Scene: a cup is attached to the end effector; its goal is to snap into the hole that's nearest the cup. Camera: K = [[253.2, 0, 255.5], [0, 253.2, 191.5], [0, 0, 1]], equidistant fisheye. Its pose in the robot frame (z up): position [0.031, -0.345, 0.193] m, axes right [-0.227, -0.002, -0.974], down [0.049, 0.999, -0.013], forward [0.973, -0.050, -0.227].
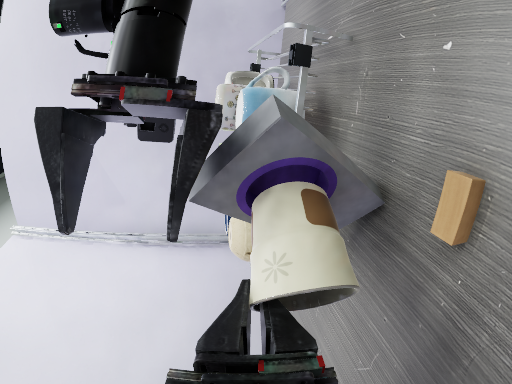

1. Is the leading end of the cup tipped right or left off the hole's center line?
Right
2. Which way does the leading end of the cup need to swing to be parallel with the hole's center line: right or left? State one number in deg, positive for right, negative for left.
-4
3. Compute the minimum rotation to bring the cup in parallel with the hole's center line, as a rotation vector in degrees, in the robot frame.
[-3, -2, 1]
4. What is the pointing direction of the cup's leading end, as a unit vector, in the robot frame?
[0.56, -0.83, -0.07]
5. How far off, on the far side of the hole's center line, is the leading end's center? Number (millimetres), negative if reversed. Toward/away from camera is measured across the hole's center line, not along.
6.3
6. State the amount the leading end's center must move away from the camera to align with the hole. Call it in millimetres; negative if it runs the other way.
-6.3
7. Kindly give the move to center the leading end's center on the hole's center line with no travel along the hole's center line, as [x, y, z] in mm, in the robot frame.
[-4.7, -3.3, 2.5]
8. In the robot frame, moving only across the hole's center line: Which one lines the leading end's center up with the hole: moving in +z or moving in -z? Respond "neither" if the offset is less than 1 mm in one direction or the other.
+z
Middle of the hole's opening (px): (287,194)
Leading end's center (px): (290,203)
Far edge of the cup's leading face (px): (294,221)
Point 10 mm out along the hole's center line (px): (290,203)
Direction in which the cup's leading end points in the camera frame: [-0.06, -0.80, 0.60]
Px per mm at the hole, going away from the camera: 0.7
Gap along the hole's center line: 5.9 mm
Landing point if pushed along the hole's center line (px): (288,198)
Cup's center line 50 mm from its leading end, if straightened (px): (303,258)
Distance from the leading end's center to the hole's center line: 6.3 mm
